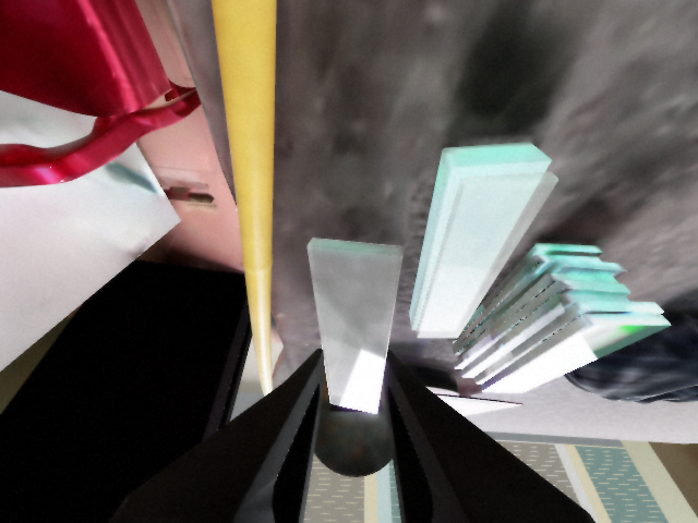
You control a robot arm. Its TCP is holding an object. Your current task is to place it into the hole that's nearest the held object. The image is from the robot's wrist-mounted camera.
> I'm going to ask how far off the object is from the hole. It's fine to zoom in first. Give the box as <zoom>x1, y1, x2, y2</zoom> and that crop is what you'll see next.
<zoom>290, 280, 430, 420</zoom>
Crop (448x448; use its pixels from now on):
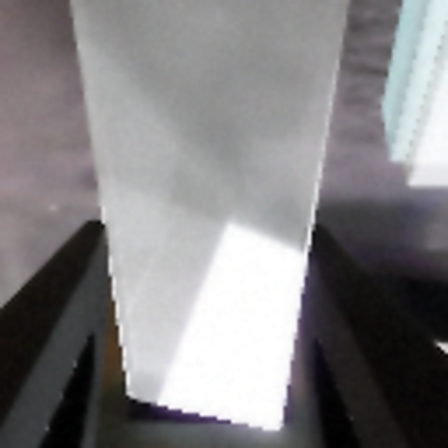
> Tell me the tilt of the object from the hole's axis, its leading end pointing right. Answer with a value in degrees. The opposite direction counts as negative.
-5
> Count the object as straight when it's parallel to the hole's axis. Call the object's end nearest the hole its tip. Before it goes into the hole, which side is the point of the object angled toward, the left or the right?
It's angled toward the left.
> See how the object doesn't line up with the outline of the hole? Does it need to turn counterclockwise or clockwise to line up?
counterclockwise
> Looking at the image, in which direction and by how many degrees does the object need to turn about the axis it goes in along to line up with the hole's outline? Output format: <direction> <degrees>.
counterclockwise 9
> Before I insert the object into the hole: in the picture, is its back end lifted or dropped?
Lifted
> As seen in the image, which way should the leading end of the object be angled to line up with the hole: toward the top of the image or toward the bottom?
top
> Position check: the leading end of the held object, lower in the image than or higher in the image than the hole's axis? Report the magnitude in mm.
Lower, 0.3 mm
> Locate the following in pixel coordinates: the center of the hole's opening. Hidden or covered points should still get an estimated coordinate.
[205, 402]
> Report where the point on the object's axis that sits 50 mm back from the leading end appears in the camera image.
[205, 263]
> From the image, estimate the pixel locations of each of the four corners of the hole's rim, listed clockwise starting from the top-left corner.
[130, 383], [282, 385], [284, 422], [128, 420]
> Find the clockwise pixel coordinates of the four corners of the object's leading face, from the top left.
[135, 372], [282, 403], [279, 431], [128, 398]
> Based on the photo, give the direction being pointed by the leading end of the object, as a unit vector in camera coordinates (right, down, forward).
[0.01, 0.80, 0.60]
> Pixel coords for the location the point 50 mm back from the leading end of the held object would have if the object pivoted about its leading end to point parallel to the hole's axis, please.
[177, 332]
